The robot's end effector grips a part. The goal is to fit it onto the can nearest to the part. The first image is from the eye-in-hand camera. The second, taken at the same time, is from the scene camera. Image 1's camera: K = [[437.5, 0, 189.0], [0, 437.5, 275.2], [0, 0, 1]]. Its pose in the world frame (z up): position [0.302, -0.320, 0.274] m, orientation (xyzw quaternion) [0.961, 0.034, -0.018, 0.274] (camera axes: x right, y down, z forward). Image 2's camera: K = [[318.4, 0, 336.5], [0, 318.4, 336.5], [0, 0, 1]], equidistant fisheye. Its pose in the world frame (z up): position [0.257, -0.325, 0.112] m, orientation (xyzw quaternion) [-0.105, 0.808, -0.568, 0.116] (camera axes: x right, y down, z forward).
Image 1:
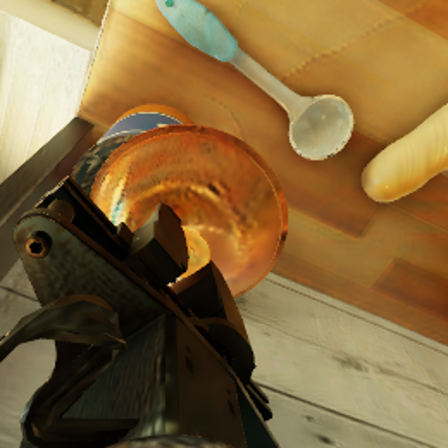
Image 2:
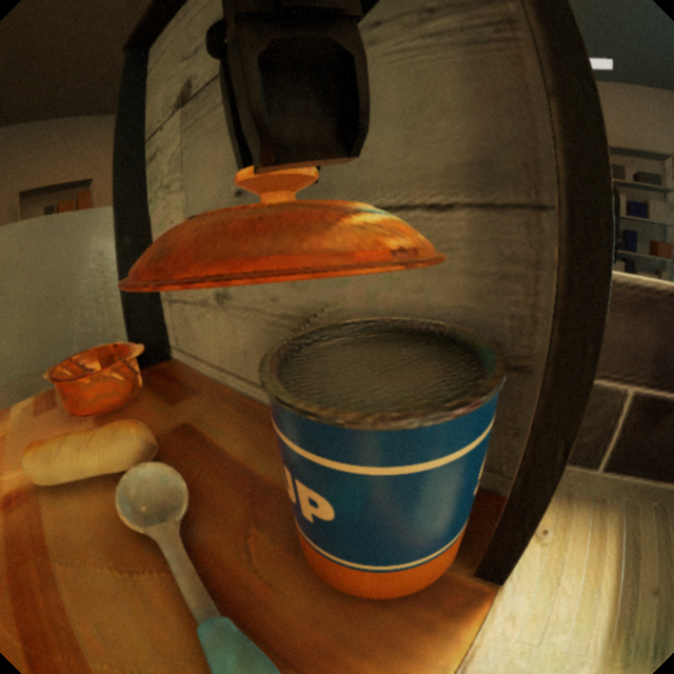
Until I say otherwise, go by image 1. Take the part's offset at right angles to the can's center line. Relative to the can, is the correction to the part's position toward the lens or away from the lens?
Away from the lens
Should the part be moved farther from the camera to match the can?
Yes
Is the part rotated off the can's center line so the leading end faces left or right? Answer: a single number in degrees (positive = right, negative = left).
1
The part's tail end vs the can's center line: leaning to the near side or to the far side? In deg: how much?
far side, 1°
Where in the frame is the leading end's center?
(187, 226)
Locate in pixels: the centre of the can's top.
(136, 206)
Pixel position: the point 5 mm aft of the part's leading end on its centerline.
(186, 231)
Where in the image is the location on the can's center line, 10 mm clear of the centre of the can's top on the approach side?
(133, 215)
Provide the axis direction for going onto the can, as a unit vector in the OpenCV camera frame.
[0.05, -0.52, 0.85]
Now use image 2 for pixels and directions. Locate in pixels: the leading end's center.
(281, 260)
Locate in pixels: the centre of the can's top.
(382, 349)
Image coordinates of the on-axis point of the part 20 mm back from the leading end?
(276, 185)
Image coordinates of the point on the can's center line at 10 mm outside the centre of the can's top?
(381, 314)
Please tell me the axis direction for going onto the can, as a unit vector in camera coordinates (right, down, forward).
[0.07, 0.94, 0.33]
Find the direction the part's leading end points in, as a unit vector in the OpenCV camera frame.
[0.04, 0.95, 0.32]
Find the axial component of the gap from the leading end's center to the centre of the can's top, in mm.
25.6 mm
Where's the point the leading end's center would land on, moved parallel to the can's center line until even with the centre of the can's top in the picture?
(291, 350)
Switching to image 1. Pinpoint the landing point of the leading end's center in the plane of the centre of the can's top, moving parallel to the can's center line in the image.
(190, 203)
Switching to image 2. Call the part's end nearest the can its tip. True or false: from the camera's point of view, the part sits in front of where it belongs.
False
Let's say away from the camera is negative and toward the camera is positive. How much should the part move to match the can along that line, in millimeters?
+4.7 mm
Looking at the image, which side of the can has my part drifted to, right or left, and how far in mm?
Left, 25.3 mm
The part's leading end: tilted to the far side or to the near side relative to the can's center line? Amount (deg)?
near side, 1°
